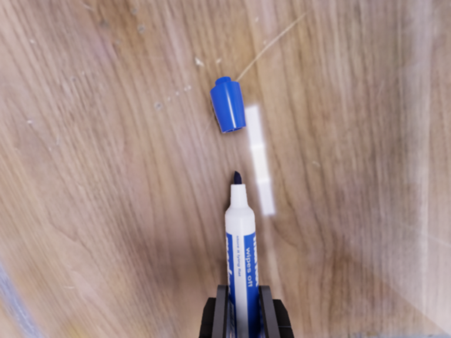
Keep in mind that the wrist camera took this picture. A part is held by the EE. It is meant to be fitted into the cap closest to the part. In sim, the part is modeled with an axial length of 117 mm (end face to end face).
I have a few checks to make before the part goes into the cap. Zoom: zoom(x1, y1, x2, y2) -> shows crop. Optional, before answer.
zoom(160, 50, 310, 200)
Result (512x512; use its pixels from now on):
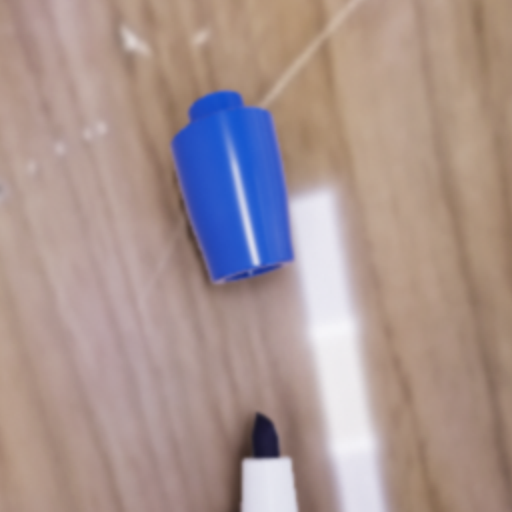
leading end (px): [261, 411]
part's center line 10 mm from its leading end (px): [263, 465]
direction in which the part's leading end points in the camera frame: [-0.05, -1.00, 0.05]
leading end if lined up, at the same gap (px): [283, 405]
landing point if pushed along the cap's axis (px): [229, 278]
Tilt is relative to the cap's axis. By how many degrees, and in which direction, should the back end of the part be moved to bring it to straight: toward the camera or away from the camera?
13.2°, away from the camera
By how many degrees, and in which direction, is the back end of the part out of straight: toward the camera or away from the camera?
13.2°, toward the camera
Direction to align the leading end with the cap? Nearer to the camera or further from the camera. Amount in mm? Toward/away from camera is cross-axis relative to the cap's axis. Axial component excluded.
Can't tell exactly from this view: somewhere between 11 mm nearer and 4 mm further. A closer look or another angle would help.
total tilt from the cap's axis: 16.5°
